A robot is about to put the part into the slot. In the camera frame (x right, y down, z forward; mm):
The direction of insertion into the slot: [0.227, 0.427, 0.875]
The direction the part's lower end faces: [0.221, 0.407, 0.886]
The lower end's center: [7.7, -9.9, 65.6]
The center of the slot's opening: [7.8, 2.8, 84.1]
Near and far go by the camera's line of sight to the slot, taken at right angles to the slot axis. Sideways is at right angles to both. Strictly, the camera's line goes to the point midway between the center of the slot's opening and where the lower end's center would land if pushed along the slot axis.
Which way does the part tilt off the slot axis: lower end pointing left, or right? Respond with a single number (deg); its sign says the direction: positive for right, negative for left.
0

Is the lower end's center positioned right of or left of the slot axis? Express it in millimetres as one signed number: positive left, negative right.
-5

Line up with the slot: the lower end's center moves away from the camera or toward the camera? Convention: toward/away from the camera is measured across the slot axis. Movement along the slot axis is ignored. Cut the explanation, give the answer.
toward

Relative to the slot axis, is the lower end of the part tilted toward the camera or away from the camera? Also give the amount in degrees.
away, 1 degree
